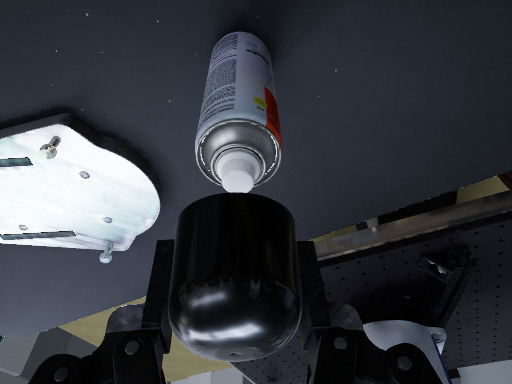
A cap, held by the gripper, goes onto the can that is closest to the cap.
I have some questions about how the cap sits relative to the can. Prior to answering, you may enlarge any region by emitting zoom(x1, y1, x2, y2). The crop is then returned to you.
zoom(90, 104, 370, 384)
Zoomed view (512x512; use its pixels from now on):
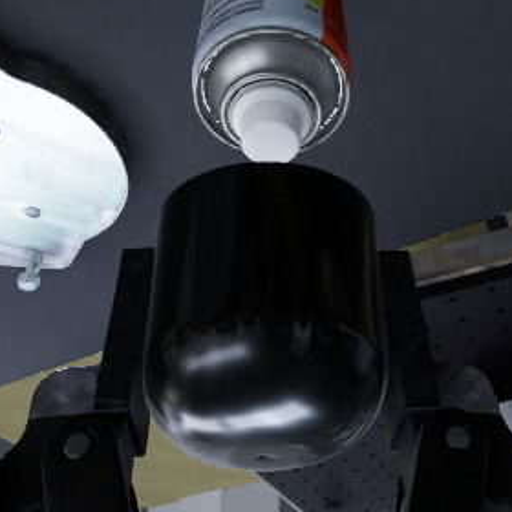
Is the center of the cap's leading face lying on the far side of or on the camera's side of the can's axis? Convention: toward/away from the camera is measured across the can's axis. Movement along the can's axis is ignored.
Camera's side
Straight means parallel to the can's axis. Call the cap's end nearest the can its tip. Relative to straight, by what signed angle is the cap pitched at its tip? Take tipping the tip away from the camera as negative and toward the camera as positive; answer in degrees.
+7.6°
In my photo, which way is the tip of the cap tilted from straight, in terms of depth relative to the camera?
Toward the camera
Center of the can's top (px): x=270, y=145
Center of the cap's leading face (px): x=267, y=230
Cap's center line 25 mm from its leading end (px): x=266, y=325
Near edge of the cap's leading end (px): x=269, y=160
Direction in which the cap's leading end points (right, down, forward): [-0.03, -0.77, 0.64]
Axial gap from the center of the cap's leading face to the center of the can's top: 37.8 mm
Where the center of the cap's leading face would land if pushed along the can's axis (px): x=269, y=130
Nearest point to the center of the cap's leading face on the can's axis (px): x=268, y=244
